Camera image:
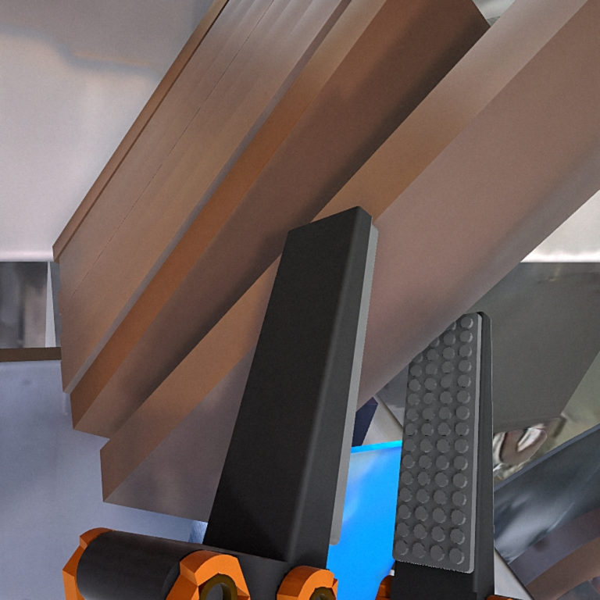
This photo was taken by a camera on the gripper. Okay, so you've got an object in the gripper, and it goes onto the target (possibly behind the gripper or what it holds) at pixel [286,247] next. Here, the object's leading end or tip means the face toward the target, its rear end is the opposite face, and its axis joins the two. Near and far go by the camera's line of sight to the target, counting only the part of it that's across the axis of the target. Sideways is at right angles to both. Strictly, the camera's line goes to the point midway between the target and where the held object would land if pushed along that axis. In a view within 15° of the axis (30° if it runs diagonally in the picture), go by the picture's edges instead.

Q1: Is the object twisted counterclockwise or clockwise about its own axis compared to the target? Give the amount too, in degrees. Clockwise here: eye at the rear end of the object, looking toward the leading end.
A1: Clockwise, 2°
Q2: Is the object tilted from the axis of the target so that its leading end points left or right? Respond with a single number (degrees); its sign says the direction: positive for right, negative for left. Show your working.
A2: Leading end at (357, 271)
10 mm back along its center line: (372, 292)
If it were straight, that would be at (375, 289)
The difference has a component of 4.1 px left
At about 3.89 px/mm, that's 4.1 / 3.89 = 1.1 mm
Its rear end leans asin(1.1 / 10) = 6° that way, so its leading end points right
Answer: 6
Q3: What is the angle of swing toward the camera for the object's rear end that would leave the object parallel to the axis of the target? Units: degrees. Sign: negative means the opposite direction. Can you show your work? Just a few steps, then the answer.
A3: Leading end at (357, 271)
10 mm back along its center line: (372, 292)
If it were straight, that would be at (375, 289)
The difference has a component of 0.7 px away from the camera
At about 2.78 px/mm, that's 0.7 / 2.78 = 0.3 mm
Its rear end leans asin(0.3 / 10) = 2° that way, so its leading end points toward the camera
Answer: 2
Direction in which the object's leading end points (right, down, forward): [-0.32, -0.60, 0.74]
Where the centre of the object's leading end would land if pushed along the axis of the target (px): (313, 225)
